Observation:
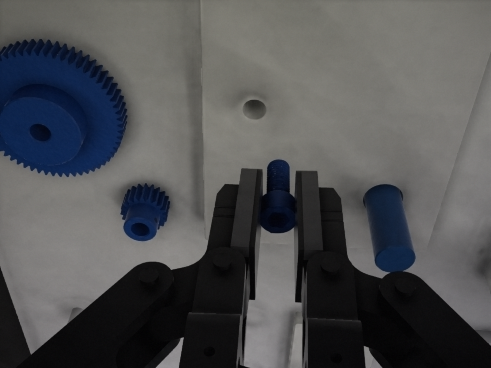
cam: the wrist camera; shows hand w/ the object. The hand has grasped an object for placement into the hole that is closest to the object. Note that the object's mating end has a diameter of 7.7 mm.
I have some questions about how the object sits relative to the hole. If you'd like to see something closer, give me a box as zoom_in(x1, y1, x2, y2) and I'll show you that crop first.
zoom_in(160, 70, 360, 270)
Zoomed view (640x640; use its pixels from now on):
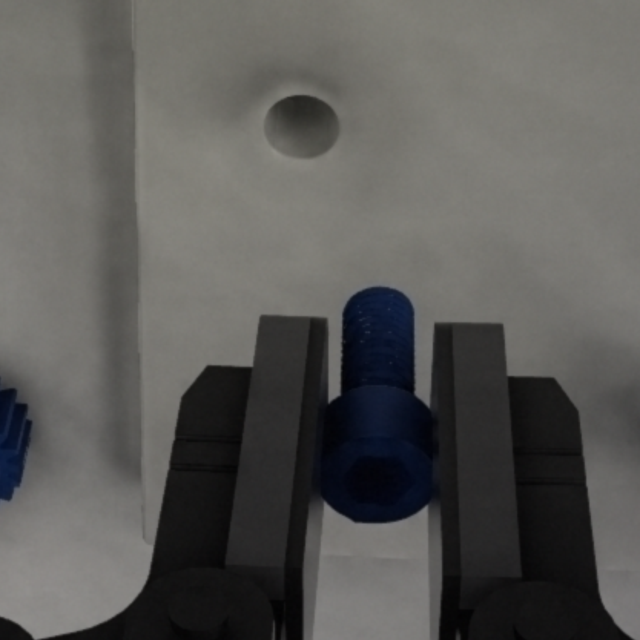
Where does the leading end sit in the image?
[378, 312]
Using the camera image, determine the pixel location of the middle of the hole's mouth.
[301, 128]
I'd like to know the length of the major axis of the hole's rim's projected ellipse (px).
74 px
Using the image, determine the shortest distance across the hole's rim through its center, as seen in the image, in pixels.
62 px
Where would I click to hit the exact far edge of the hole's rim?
[300, 159]
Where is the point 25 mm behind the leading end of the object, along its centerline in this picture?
[377, 471]
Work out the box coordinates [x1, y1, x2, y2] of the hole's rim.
[264, 96, 338, 159]
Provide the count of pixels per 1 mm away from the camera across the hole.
7.0
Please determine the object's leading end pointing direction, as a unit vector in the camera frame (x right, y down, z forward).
[0.05, -0.65, 0.76]
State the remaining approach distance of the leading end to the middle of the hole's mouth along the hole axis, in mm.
33.0 mm
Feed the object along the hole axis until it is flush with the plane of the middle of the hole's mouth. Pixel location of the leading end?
[379, 146]
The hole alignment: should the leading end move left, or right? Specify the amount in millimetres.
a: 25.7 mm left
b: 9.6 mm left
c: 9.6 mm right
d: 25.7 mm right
b
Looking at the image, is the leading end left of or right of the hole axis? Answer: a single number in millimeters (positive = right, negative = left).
+9.6
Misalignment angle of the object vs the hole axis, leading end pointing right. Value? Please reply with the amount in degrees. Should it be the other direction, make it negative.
0
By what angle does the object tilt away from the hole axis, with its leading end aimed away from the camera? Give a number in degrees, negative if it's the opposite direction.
-1
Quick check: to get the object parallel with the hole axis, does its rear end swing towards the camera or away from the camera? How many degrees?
towards, 1°
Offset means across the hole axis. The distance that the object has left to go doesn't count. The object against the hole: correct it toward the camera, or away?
toward the camera
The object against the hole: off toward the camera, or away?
away
